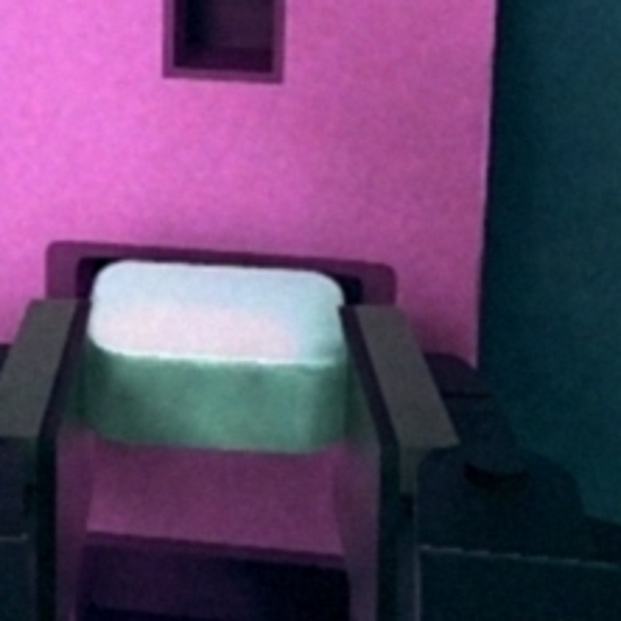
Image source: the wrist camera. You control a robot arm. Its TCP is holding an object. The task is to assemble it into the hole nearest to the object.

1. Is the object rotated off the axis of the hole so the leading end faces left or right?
left

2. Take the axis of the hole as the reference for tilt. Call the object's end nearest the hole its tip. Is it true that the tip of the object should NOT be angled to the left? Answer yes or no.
yes

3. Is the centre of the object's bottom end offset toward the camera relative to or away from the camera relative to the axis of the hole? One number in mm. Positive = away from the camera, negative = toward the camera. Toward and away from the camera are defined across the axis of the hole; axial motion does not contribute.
-4.4

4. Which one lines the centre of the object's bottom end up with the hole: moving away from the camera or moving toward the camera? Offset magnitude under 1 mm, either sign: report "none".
away

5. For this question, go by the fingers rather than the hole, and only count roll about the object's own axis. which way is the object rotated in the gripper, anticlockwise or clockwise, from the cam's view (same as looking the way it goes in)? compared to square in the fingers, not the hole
clockwise

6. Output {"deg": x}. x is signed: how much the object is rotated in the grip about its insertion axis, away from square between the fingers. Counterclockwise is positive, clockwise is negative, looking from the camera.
{"deg": -2}

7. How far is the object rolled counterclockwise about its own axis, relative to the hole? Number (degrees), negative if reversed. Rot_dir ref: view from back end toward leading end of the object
-1

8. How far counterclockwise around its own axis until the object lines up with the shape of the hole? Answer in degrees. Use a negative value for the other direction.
1
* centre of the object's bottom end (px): (216, 306)
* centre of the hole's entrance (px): (216, 329)
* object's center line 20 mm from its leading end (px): (214, 393)
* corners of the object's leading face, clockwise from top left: (102, 259), (335, 272), (330, 354), (100, 340)
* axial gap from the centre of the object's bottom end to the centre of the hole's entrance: 3.6 mm
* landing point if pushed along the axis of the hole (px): (220, 293)
